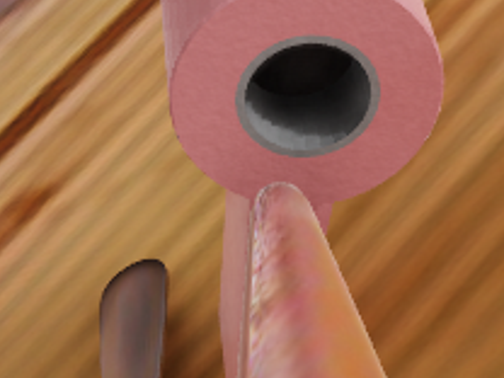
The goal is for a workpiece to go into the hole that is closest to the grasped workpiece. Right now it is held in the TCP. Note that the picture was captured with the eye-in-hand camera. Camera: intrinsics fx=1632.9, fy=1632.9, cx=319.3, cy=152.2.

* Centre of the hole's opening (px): (308, 97)
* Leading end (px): (277, 194)
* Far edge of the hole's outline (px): (317, 149)
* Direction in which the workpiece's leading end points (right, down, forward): [-0.12, -0.57, 0.82]
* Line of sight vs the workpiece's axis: 36.6 deg
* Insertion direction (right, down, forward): [-0.12, -0.57, 0.81]
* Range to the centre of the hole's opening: 19.8 cm
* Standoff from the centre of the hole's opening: 10 mm
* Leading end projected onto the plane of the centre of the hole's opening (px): (269, 145)
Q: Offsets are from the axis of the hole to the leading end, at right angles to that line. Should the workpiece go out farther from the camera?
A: No
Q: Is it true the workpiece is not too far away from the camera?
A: No
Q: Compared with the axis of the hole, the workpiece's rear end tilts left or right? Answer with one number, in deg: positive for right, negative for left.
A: 0.0
